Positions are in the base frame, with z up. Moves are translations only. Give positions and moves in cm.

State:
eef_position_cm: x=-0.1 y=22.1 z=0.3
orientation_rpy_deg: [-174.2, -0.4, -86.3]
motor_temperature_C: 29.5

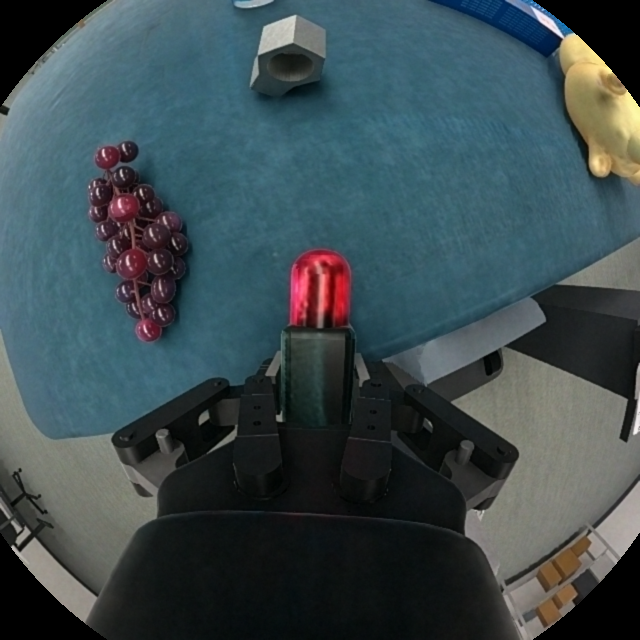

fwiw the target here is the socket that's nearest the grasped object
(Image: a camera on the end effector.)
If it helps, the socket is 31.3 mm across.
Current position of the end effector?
x=-0.1 y=22.1 z=0.3

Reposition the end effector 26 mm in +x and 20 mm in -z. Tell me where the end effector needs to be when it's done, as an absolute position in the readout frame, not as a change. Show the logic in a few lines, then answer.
Now at x=-0.1 y=22.1 z=0.3
Move by x=2.6 y=0.0 z=-2.0
x: -0.1 + 2.6 = 2.5
y: 22.1 + 0.0 = 22.1
z: 0.3 - 2.0 = -1.7
Final answer: x=2.5 y=22.1 z=-1.7
